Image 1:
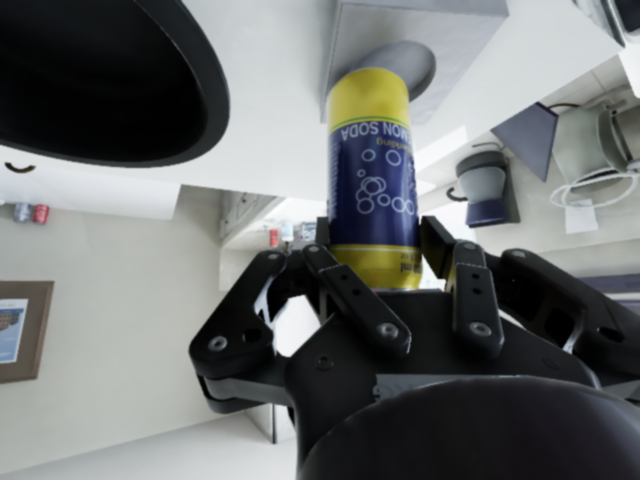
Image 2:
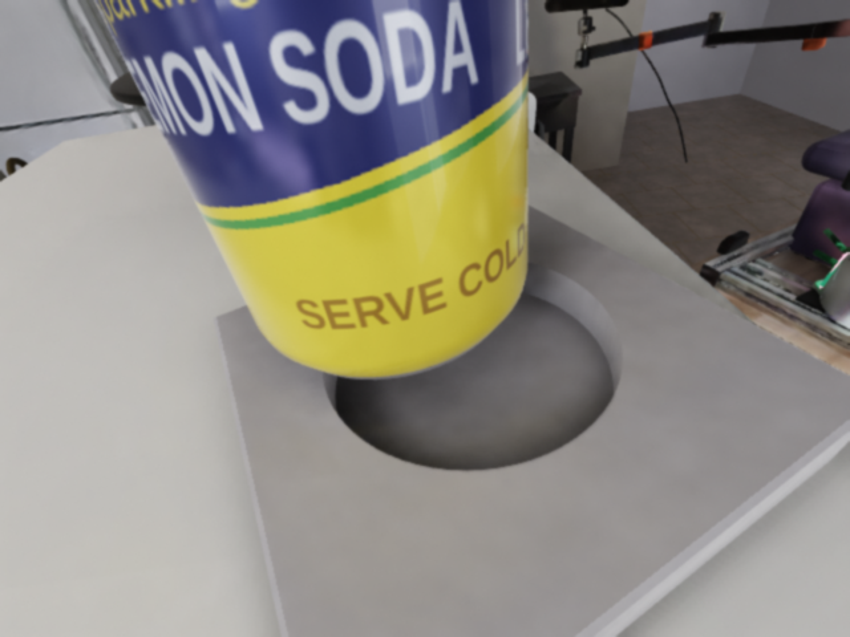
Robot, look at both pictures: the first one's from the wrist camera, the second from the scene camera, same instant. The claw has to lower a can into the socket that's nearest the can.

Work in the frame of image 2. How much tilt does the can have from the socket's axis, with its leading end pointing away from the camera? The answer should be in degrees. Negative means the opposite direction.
-3.5
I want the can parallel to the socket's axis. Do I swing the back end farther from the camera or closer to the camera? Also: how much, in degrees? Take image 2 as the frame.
Closer, 3.5 degrees
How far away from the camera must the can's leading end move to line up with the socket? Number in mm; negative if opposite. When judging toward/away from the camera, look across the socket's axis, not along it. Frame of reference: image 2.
-10
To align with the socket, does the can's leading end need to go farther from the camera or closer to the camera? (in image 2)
Closer
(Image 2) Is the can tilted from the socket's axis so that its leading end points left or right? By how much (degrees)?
Right, 1.0 degrees
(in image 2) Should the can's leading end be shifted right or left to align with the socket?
Right
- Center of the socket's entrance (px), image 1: (389, 81)
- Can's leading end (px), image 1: (366, 95)
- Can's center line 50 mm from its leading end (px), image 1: (368, 155)
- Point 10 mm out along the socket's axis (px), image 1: (390, 93)
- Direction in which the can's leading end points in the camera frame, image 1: [0.01, -0.97, 0.24]
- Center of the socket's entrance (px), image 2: (465, 335)
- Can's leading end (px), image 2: (396, 301)
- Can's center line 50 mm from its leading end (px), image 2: (337, 47)
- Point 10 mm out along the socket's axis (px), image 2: (462, 300)
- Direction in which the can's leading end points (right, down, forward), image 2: [0.15, 0.78, 0.60]
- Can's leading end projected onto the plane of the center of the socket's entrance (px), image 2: (399, 315)
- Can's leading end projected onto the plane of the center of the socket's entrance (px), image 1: (365, 90)
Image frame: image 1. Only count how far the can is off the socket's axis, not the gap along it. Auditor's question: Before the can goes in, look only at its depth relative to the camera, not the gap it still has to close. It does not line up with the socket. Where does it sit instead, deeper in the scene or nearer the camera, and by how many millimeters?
Deeper in the scene, 2 mm
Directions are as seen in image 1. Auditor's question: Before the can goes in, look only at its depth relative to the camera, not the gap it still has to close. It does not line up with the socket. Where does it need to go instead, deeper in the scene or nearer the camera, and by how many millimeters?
Nearer the camera, 2 mm
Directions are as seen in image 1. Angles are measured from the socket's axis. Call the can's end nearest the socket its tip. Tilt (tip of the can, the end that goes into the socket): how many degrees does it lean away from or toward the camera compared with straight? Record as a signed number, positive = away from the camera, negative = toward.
1.9°
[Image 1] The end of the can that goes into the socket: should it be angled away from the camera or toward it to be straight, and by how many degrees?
Toward the camera, 1.9°
